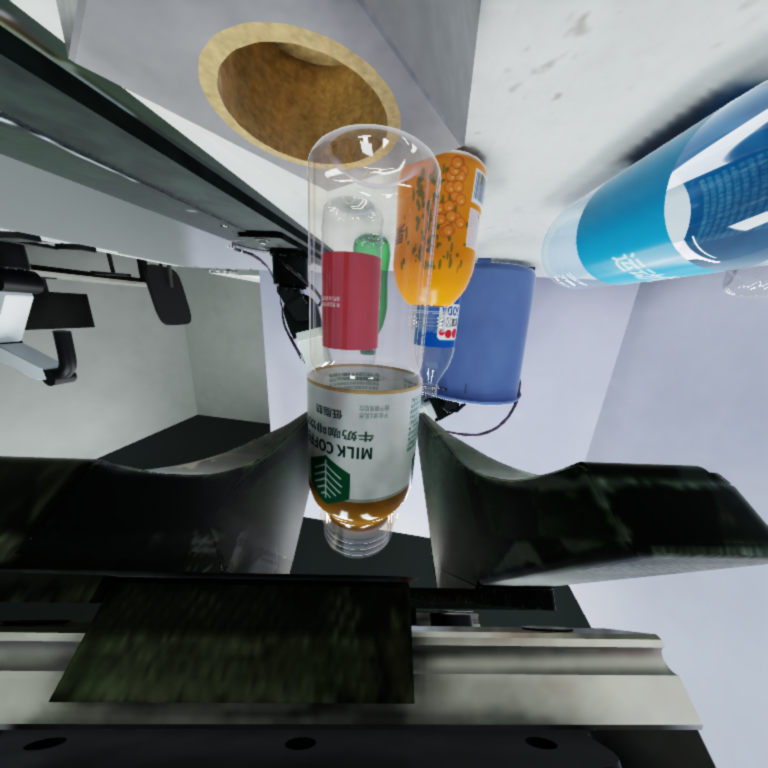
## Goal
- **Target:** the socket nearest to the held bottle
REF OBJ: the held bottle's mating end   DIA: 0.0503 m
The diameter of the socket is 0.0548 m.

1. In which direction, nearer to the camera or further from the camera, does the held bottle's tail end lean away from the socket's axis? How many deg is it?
Nearer, 1°

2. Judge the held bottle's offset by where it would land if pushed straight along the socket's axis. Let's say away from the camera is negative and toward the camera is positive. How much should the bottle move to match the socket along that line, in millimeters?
+1.8 mm

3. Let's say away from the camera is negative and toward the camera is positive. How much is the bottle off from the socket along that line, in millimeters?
-1.8 mm

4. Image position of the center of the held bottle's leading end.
(375, 161)

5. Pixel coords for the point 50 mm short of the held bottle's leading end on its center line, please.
(369, 298)

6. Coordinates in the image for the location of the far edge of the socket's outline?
(317, 163)

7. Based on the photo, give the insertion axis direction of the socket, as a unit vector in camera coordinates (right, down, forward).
[0.06, -0.96, -0.27]

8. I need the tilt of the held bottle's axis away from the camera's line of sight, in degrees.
64°

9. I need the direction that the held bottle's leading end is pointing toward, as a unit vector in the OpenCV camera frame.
[0.06, -0.96, -0.25]

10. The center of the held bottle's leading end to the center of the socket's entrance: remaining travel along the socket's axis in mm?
8.0 mm

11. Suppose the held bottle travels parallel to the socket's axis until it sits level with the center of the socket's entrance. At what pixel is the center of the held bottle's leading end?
(376, 135)

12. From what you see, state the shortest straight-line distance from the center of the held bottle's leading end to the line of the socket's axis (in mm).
24.1 mm
